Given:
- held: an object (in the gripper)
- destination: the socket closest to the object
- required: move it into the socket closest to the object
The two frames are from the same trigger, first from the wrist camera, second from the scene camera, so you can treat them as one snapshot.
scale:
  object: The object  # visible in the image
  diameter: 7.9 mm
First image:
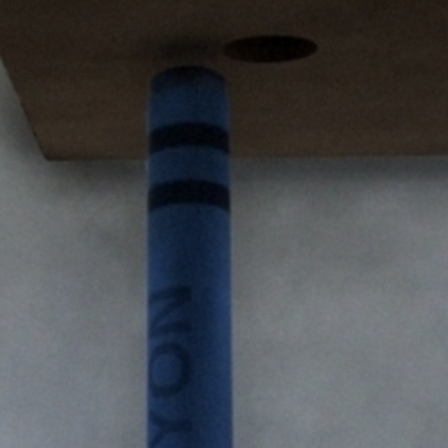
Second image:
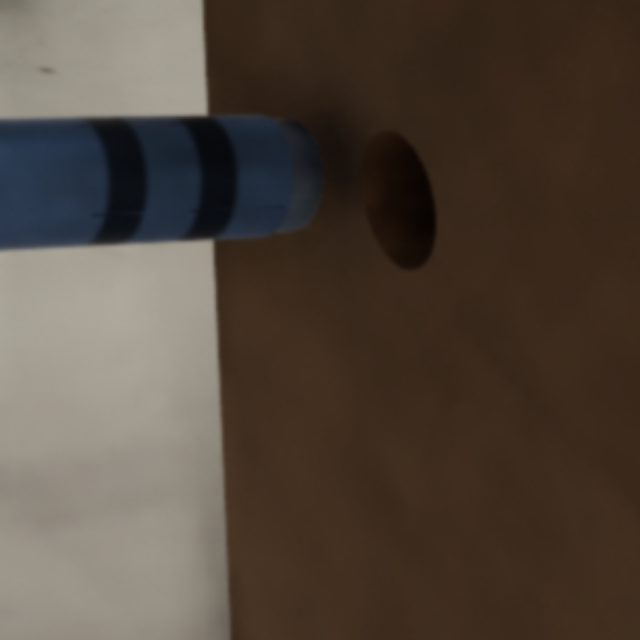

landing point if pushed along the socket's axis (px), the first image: x=188, y=51
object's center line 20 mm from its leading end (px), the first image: x=188, y=274

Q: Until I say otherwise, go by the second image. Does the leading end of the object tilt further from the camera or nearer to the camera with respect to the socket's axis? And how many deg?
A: 4.8° further
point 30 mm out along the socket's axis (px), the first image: x=267, y=358
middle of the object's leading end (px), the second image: x=296, y=174
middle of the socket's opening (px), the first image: x=269, y=49
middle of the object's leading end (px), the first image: x=187, y=79

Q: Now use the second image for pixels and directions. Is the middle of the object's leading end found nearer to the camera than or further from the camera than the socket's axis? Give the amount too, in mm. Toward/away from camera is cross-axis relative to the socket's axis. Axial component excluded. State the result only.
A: 7 mm further

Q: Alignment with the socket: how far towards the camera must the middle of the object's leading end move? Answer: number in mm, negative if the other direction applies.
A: 7
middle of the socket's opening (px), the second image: x=398, y=200

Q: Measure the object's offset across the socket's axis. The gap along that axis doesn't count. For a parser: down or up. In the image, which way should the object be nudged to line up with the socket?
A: down

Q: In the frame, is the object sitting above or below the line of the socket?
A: Above
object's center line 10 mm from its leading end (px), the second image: x=147, y=179

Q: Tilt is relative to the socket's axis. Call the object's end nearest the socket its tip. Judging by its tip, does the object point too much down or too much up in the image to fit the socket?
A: down

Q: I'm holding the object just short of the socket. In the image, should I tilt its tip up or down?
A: Up
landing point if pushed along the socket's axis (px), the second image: x=337, y=166
